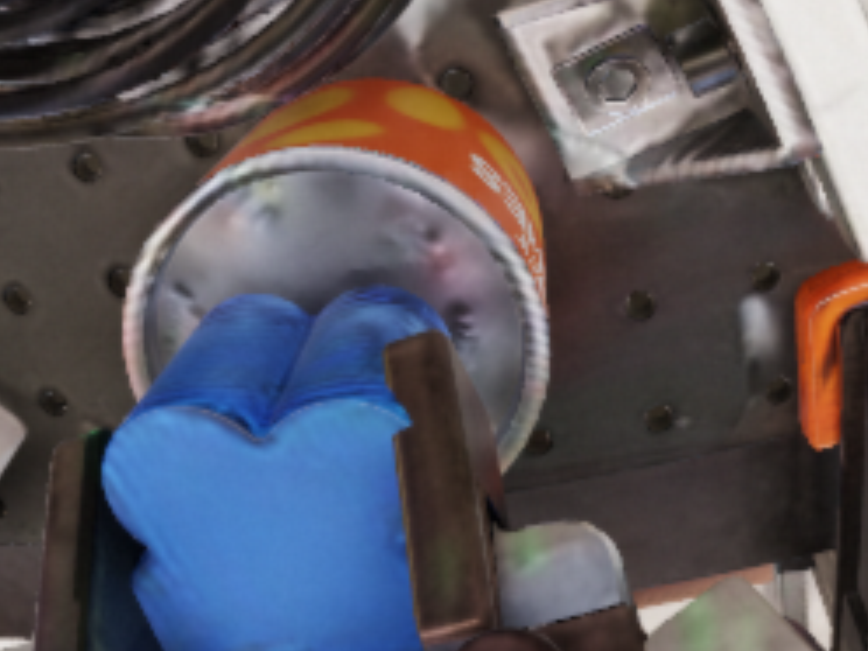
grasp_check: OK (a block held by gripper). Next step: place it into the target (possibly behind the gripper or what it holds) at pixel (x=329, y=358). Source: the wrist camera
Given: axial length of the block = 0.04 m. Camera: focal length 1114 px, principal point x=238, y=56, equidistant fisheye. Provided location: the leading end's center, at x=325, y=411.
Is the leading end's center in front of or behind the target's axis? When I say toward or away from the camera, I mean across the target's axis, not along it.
behind
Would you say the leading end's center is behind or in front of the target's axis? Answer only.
behind
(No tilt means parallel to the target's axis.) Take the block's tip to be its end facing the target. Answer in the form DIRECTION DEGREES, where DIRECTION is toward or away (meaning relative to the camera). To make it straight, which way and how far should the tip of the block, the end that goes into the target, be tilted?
toward 5
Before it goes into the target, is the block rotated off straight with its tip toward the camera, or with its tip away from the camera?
It's rotated with its tip away from the camera.
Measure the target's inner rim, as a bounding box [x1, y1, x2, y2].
[143, 171, 524, 518]
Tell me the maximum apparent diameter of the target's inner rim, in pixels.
384 px
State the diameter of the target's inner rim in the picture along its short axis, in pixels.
342 px
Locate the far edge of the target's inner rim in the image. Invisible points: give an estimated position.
x=275, y=507
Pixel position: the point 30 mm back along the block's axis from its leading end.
x=289, y=510
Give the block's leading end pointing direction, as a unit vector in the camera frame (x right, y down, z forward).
[0.21, -0.09, 0.97]
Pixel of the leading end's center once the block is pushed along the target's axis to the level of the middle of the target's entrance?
x=335, y=382
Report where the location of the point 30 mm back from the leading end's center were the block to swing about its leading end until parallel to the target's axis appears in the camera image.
x=284, y=527
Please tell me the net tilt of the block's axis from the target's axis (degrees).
5 deg
